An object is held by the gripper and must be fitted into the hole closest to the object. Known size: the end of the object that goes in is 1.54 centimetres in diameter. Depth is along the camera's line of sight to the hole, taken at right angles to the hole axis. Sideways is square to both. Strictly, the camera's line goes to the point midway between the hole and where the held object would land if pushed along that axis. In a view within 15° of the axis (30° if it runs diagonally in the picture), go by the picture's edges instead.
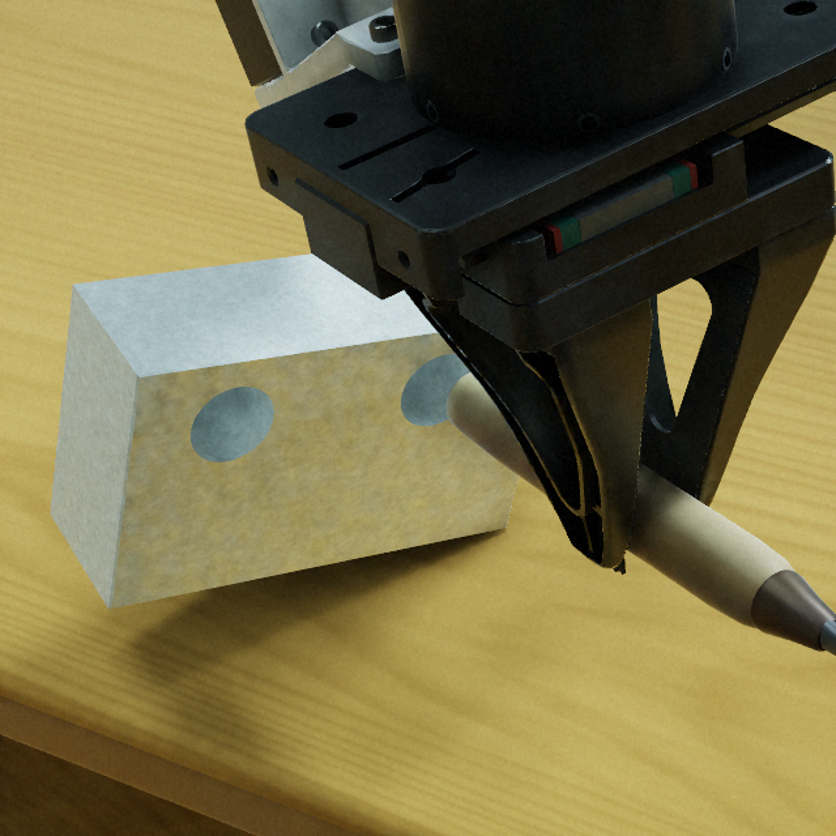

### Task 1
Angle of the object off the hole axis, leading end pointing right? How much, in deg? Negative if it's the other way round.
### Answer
-10

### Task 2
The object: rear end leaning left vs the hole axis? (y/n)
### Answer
no

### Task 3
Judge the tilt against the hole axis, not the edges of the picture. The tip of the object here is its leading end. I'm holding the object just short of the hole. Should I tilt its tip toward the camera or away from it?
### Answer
Toward the camera.
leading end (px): (467, 396)
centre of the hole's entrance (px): (439, 390)
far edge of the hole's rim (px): (458, 412)
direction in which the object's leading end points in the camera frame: [-0.54, -0.38, 0.75]
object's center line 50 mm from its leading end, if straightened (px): (590, 535)
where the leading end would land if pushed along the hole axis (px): (455, 383)
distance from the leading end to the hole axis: 4.1 mm
